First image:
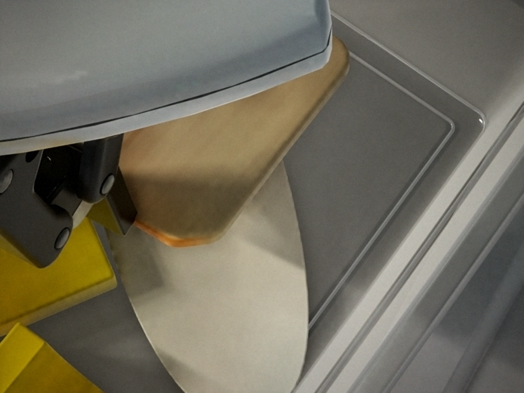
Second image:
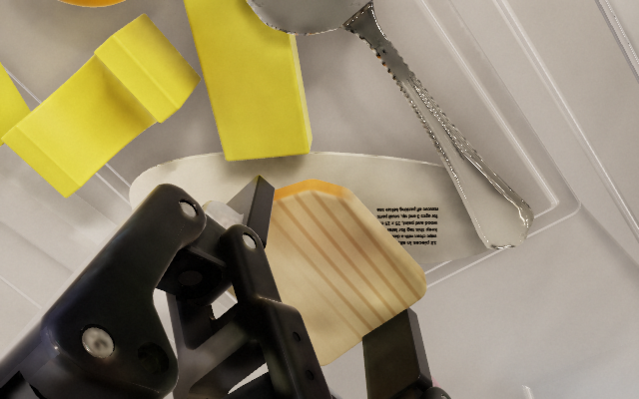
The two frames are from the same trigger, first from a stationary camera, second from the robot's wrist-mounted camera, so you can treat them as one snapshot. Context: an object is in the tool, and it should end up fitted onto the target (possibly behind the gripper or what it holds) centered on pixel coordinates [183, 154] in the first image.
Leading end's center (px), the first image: [189, 105]
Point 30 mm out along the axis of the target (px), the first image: [179, 120]
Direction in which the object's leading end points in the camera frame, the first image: [0.00, 0.31, 0.95]
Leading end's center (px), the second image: [316, 266]
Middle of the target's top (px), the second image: [315, 212]
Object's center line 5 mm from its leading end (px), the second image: [315, 275]
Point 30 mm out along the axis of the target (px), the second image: [307, 257]
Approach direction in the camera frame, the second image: [0.09, -0.53, 0.84]
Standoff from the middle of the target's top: 30.2 mm
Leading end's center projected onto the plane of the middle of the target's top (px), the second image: [323, 220]
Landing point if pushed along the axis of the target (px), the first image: [192, 140]
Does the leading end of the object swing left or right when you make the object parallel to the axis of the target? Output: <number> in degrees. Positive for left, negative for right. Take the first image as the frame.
0.2
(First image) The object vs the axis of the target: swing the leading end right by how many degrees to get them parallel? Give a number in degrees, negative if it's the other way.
-0.2
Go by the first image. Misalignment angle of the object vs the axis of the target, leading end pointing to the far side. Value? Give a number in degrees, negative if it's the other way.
-1.3
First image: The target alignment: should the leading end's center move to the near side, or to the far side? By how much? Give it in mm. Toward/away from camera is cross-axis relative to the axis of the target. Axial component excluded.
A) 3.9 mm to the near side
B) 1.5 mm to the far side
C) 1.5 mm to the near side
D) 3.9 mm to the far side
A
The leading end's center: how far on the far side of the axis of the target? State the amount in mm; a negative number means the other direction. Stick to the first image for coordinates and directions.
3.9
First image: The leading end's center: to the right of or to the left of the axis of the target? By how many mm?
Right, 3.2 mm
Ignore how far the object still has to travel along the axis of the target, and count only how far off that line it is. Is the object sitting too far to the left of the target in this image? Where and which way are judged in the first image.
No
